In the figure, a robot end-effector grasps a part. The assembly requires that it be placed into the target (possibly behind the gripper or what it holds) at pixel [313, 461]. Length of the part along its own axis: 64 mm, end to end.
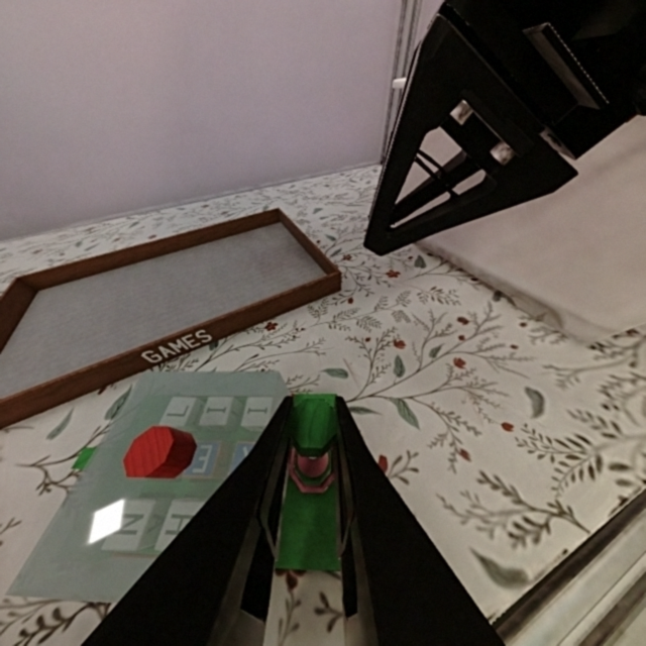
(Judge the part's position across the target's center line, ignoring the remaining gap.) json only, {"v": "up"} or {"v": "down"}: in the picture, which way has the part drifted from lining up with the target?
{"v": "down"}
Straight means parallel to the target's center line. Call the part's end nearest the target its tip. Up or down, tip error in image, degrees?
Down 11°
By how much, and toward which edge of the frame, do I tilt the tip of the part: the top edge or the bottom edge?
11° toward the top edge
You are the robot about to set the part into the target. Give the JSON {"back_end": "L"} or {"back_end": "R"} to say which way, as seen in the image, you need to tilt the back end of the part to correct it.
{"back_end": "L"}
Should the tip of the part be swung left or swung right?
It should be swung right.
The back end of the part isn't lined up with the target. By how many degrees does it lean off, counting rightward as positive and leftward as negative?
+5°
